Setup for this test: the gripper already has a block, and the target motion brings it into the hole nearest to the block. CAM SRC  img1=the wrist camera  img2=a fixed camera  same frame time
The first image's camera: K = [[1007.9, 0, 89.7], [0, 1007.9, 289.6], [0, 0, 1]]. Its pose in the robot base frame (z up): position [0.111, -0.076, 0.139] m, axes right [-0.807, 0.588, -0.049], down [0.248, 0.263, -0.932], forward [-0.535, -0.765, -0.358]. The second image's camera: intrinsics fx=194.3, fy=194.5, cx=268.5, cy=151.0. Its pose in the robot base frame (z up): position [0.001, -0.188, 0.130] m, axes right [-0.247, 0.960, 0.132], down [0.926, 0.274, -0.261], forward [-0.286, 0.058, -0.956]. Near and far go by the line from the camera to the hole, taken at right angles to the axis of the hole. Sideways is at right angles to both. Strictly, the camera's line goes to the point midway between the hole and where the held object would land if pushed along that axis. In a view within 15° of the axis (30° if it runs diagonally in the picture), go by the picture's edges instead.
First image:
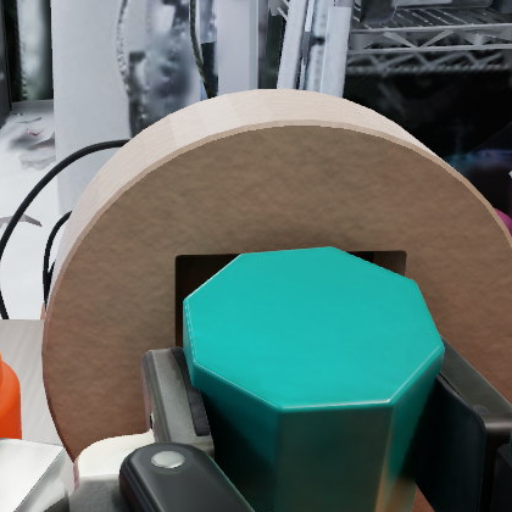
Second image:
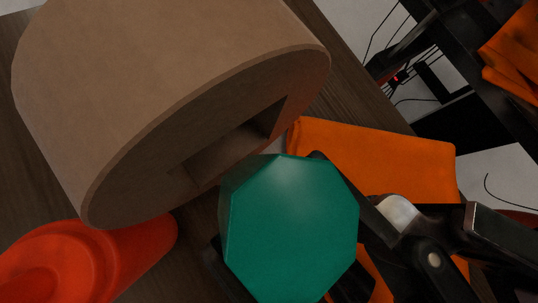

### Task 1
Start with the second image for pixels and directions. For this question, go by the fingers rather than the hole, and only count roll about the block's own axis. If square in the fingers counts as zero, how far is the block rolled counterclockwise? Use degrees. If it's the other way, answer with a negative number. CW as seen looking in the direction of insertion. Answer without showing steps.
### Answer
0.2

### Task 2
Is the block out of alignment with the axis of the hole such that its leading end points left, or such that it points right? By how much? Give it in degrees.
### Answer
1.7° left

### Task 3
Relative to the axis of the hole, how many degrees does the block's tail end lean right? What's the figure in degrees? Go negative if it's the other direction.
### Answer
1.7

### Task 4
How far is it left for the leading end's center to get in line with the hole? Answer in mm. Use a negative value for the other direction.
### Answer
-1.6

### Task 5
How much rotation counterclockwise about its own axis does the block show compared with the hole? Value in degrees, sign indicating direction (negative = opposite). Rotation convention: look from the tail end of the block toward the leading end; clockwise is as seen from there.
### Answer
1.8

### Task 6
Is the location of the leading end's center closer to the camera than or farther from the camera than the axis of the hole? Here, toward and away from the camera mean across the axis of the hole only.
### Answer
closer

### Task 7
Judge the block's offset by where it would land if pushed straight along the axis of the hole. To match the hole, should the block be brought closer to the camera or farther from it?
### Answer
Farther

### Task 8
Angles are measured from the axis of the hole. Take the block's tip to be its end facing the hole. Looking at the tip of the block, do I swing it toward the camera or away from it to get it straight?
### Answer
Away

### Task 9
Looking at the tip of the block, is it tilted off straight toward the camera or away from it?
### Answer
Toward
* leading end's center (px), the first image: [279, 339]
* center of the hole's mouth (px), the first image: [285, 363]
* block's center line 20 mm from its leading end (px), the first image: [304, 419]
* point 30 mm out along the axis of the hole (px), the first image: [314, 442]
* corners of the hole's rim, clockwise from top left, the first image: [175, 255], [407, 250], [388, 464], [175, 466]
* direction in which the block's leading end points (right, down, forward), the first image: [-0.05, -0.60, 0.80]
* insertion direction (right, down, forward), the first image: [0.03, -0.36, 0.93]
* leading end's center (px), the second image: [242, 168]
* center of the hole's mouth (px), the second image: [235, 150]
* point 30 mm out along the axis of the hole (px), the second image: [282, 213]
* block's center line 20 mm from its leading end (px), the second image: [277, 211]
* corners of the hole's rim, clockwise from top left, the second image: [165, 172], [288, 93], [268, 139], [199, 188]
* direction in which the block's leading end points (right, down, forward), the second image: [-0.60, -0.79, -0.16]
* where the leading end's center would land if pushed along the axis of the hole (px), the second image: [227, 148]
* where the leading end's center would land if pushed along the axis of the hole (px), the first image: [272, 320]
